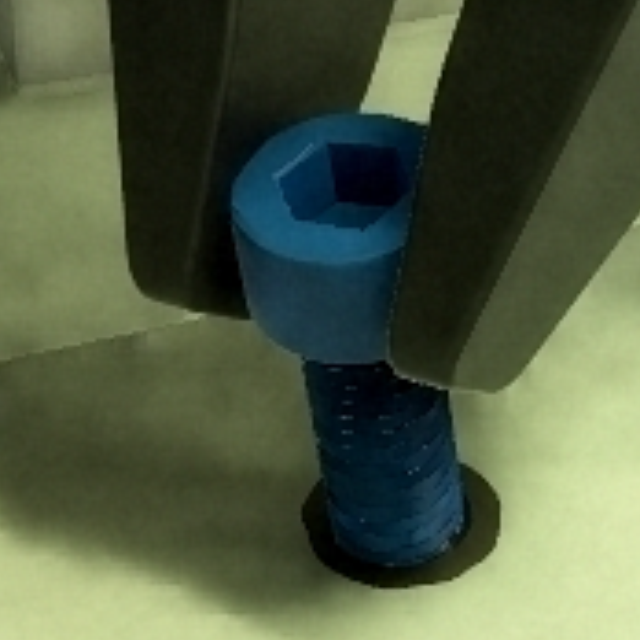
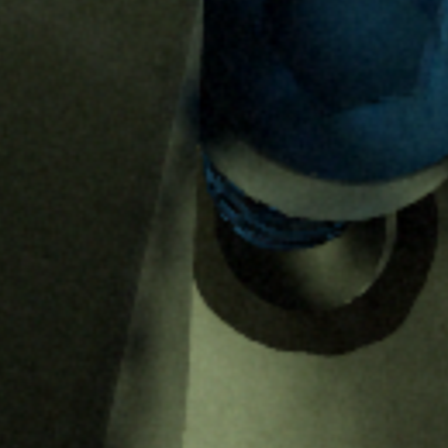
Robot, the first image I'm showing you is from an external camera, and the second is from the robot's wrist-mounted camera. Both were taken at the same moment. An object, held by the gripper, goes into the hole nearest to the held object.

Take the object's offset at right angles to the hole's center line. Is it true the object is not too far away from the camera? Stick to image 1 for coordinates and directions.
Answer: Yes

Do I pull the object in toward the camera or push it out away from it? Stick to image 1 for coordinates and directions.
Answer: Push it out away from the camera, 3 mm.

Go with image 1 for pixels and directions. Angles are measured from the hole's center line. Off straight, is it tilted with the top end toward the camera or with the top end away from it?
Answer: Top toward

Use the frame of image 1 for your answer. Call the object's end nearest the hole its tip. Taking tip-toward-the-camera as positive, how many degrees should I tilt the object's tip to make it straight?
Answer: 5 degrees

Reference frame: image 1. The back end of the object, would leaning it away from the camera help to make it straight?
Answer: Yes

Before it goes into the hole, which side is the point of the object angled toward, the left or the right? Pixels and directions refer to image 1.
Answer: It's angled toward the right.
